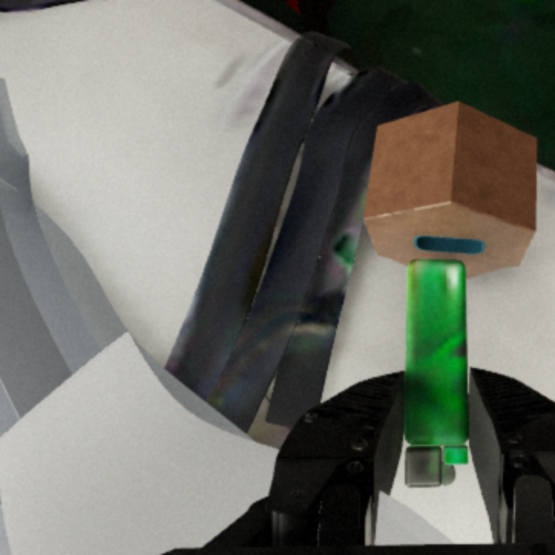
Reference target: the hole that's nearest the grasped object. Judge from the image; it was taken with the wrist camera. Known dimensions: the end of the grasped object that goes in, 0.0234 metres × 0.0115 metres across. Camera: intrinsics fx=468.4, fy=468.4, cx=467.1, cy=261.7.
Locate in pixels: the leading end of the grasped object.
(436, 260)

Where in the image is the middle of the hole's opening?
(449, 245)

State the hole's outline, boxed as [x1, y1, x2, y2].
[415, 235, 483, 254]

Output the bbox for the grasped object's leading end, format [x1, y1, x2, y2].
[409, 256, 463, 264]

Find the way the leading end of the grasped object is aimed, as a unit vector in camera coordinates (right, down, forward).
[0.00, -0.96, 0.28]

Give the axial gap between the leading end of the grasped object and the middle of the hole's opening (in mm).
6 mm

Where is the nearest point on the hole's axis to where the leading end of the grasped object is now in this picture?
(448, 259)

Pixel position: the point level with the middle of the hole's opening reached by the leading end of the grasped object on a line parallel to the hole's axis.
(437, 246)

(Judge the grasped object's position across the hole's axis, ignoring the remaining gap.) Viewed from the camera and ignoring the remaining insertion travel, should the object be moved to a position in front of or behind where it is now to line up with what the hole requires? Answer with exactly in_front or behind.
in_front

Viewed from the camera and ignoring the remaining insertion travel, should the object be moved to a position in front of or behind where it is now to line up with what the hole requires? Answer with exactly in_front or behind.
in_front

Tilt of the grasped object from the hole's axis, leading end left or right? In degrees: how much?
left, 4°

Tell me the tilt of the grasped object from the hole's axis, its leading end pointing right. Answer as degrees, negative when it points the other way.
-4

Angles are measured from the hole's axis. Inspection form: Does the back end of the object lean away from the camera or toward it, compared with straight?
The back end leans 4° away from the camera.

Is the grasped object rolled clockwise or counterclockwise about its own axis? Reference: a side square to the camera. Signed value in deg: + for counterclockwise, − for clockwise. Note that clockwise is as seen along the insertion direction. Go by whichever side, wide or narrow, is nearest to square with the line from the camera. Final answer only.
-1

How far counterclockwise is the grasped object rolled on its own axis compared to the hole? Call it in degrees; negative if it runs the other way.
-3
